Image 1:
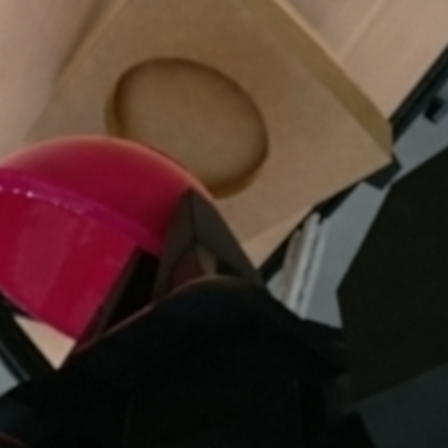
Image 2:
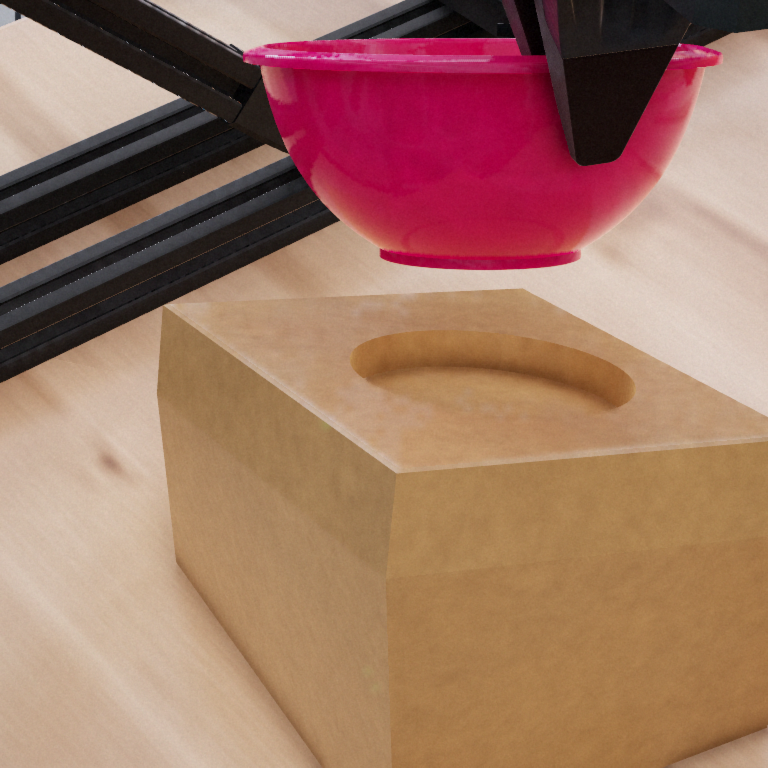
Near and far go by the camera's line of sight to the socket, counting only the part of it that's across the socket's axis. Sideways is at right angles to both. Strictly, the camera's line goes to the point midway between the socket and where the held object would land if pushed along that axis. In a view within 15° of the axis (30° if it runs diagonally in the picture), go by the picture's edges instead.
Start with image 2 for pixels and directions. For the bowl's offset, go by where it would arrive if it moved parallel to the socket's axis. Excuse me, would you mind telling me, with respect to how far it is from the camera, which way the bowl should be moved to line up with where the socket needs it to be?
Nearer the camera

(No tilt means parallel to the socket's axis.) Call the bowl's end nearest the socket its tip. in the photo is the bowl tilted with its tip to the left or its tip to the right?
right

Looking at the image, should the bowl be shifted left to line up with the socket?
No

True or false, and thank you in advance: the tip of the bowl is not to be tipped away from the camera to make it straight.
False

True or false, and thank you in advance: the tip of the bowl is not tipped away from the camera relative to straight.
True
